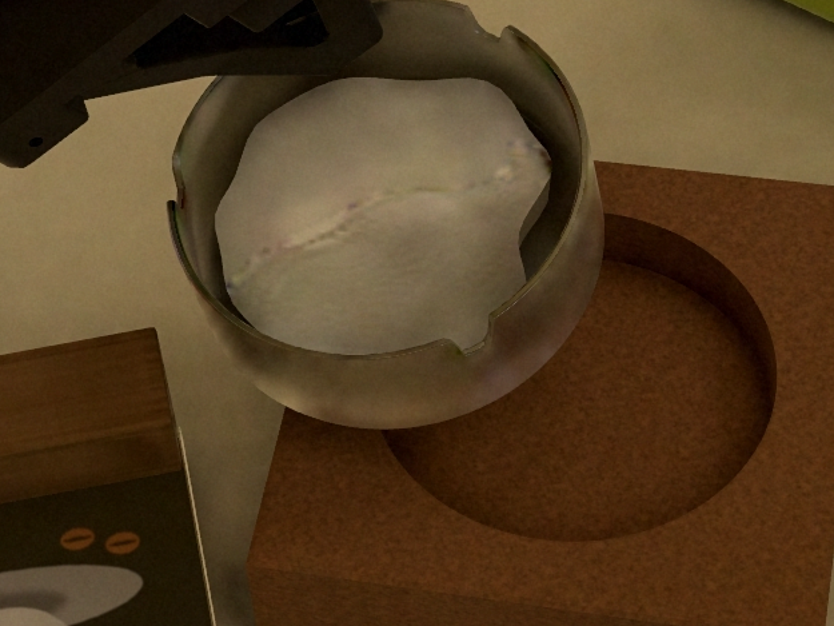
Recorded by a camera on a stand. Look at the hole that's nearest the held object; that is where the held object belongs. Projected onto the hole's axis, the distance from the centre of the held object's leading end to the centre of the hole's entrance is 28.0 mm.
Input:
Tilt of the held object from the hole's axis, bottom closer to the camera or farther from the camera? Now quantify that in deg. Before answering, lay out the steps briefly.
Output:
Bottom at (400, 250)
30 mm back along its center line: (374, 172)
If it were straight, that would be at (392, 154)
The difference has a component of 15.1 px closer to the camera
At about 4.06 px/mm, that's 15.1 / 4.06 = 3.7 mm
Its top leans asin(3.7 / 30) = 7° that way, so its bottom points farther from the camera
Final answer: 7° farther
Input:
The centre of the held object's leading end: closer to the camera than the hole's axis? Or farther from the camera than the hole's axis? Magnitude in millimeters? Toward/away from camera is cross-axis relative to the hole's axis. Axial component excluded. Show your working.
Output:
Bottom at (400, 250), hole at (571, 369)
Gap along the axis ≈ 28.0 mm
Pushed straight in, it lands at (407, 333)
Its miss has a component of 43.2 px farther from the camera
Scale that way ≈ 3.96 px/mm
Offset = 43.2 / 3.96 = 10.9 mm
Final answer: 10.9 mm farther
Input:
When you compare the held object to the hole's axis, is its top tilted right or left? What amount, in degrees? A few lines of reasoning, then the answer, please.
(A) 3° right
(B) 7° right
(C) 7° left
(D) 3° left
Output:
Bottom at (400, 250)
30 mm back along its center line: (374, 172)
If it were straight, that would be at (392, 154)
The difference has a component of 18.3 px left
At about 5.26 px/mm, that's 18.3 / 5.26 = 3.5 mm
Its top leans asin(3.5 / 30) = 7° that way, so its bottom points right
Final answer: C
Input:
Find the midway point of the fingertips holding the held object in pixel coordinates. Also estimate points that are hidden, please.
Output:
(352, 38)
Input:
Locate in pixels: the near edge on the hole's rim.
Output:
(582, 541)
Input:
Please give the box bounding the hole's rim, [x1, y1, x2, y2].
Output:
[370, 211, 776, 540]
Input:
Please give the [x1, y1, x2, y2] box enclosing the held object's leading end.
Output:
[203, 80, 601, 431]
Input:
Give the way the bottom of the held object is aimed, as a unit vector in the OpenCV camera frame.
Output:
[0.22, 0.48, 0.85]
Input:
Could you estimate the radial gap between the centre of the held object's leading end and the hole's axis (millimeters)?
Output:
34.9
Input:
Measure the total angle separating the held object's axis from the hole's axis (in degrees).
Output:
10
